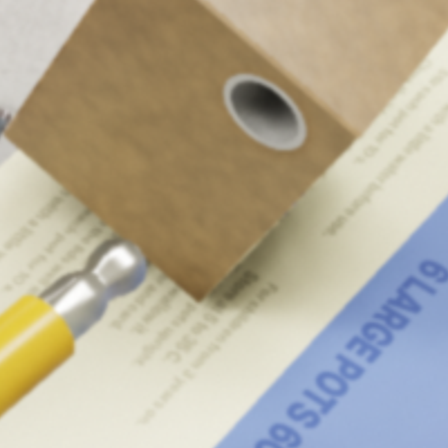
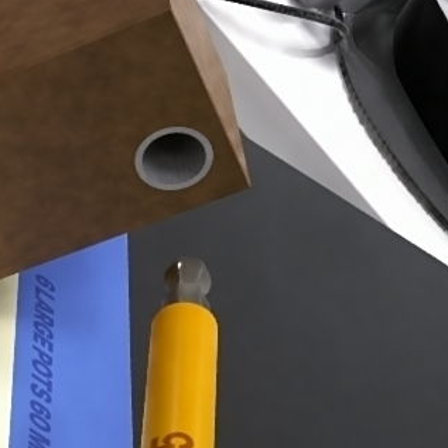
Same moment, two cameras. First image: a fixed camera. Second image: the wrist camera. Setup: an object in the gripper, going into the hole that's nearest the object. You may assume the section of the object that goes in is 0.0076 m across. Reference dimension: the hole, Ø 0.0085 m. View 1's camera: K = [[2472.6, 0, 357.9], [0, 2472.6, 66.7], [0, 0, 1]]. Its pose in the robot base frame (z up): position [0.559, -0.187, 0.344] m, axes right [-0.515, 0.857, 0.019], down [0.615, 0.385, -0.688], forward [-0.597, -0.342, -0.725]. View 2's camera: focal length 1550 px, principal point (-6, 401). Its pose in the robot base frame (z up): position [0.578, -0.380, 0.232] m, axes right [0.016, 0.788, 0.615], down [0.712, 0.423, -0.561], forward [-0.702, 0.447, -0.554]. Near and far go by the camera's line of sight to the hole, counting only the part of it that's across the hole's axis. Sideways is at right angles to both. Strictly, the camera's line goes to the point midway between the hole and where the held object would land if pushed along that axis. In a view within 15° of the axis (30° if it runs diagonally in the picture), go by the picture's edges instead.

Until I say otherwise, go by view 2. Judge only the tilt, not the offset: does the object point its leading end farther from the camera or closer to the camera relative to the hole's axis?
farther
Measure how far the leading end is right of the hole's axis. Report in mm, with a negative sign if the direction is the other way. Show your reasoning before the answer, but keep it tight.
Leading end at (188, 269), hole at (173, 159)
Gap along the axis ≈ 23.1 mm
Pushed straight in, it lands at (169, 155)
Its miss has a component of 3.6 px left
Scale that way ≈ 7.64 px/mm
Offset = 3.6 / 7.64 = 0.5 mm
Answer: -0.5
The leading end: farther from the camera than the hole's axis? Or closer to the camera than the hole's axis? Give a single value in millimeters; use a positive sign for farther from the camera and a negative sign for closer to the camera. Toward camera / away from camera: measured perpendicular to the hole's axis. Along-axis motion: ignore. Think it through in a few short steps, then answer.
View 2: leading end at (188, 269), hole at (173, 159)
View 1: leading end at (133, 253), hole at (264, 112)
Let g be the gap along the axis, d the offset away from view 2's camera, and s the offset to the right in view 2
s ≈ -0.5 mm
In view 2 it looks 13.4 mm out along the axis: 0.6 g + 0.8 d = 13.4
In view 1 it looks -0.7 mm across the axis (right is positive): 0.97 d + 0.23 s = -0.7
Solving: g = 23.1 mm, d = -0.6 mm
Answer: -0.6
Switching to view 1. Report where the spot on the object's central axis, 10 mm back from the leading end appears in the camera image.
(62, 313)
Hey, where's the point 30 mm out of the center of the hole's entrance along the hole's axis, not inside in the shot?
(100, 303)
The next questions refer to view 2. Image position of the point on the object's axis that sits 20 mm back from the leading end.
(181, 371)
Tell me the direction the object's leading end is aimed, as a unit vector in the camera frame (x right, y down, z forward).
[0.13, -0.64, 0.76]
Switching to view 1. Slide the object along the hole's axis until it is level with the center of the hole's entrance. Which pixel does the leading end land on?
(258, 109)
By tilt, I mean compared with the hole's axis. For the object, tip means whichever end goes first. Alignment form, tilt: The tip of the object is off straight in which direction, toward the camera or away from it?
The tip is off straight by 5° toward the camera.
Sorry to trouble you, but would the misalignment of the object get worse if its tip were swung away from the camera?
No
